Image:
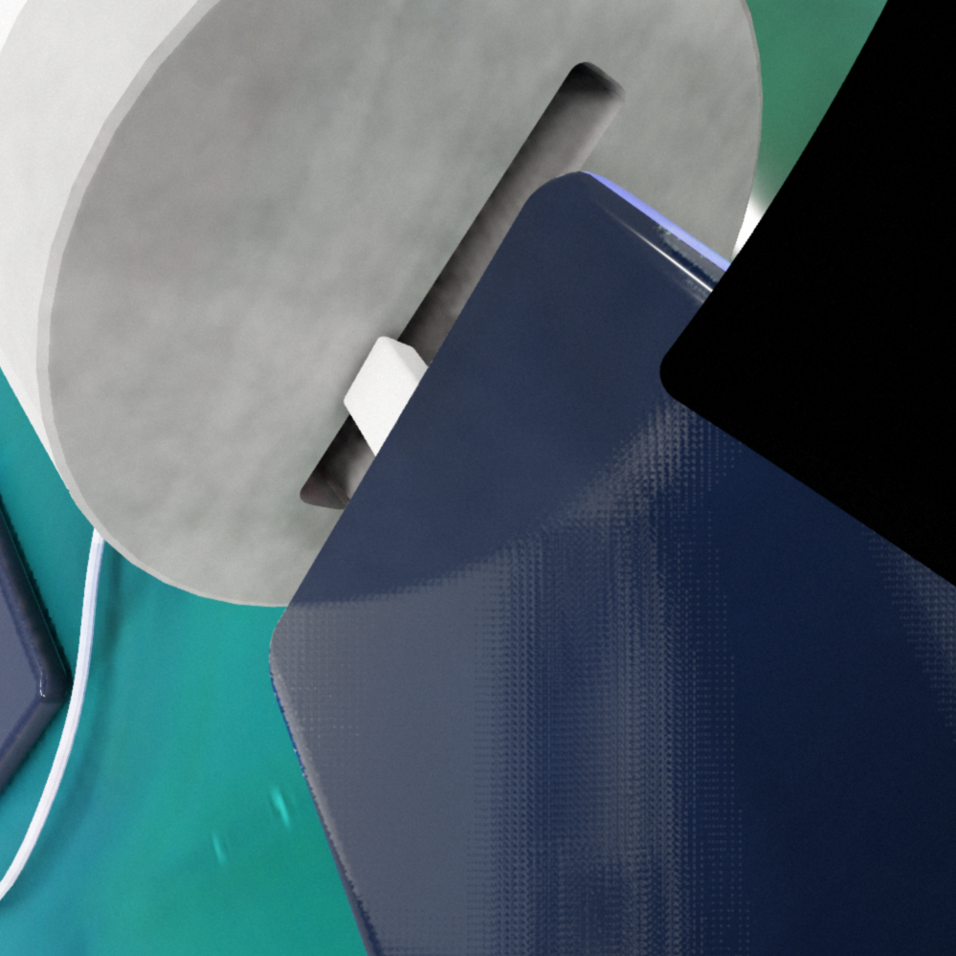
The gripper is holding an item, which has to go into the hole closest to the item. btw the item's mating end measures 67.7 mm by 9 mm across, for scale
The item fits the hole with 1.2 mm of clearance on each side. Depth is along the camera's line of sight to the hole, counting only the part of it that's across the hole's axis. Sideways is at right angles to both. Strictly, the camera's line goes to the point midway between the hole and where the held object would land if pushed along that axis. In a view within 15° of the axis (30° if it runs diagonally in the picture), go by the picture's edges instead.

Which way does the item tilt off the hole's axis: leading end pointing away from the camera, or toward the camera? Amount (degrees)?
away, 15°
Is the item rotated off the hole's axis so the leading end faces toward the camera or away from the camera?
away
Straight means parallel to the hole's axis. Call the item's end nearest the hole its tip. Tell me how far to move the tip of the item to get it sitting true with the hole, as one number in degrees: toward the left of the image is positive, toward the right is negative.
4°
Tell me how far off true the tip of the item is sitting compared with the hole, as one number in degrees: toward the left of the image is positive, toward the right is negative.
-4°
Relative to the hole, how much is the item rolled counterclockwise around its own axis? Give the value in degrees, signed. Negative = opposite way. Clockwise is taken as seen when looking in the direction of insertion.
2
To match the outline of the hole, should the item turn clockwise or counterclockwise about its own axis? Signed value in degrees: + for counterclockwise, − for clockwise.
-2
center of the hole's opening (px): (454, 306)
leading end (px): (377, 373)
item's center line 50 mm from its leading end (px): (535, 607)
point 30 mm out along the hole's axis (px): (589, 437)
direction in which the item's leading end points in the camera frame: [-0.37, -0.54, 0.75]
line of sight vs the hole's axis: 48°
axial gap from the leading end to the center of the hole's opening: 1.5 mm
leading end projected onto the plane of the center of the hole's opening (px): (371, 367)
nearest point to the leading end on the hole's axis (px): (460, 312)
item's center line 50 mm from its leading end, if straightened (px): (610, 633)
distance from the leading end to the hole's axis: 13.9 mm
